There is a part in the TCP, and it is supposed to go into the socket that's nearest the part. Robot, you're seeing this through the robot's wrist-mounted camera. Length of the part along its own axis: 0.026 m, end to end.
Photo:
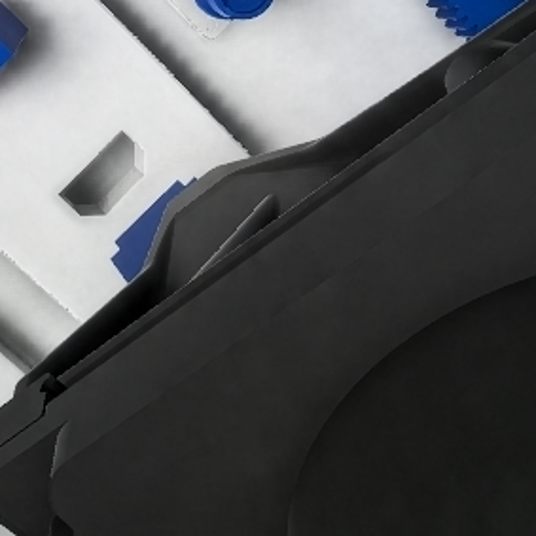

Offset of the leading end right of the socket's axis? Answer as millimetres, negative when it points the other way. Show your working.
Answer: Leading end at (159, 224), socket at (108, 178)
Gap along the axis ≈ 23.1 mm
Pushed straight in, it lands at (136, 201)
Its miss has a component of 27.9 px right
Scale that way ≈ 4.83 px/mm
Offset = 27.9 / 4.83 = 5.8 mm
Answer: 5.8
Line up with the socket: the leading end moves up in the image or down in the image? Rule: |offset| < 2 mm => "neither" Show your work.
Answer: Leading end at (159, 224), socket at (108, 178)
Gap along the axis ≈ 23.1 mm
Pushed straight in, it lands at (136, 201)
Its miss has a component of 24.1 px down in the image
Scale that way ≈ 4.78 px/mm
Offset = 24.1 / 4.78 = 5.0 mm
Answer: Up
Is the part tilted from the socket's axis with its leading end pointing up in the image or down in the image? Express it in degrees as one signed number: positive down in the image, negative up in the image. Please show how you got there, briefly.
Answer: Leading end at (159, 224)
10 mm back along its center line: (173, 239)
If it were straight, that would be at (171, 236)
The difference has a component of 3.3 px down in the image
At about 5.42 px/mm, that's 3.3 / 5.42 = 0.6 mm
Its back end leans asin(0.6 / 10) = 3° that way, so its leading end points up in the image
Answer: -3
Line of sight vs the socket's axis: 14 degrees
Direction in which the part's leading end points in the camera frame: [-0.32, -0.23, 0.92]
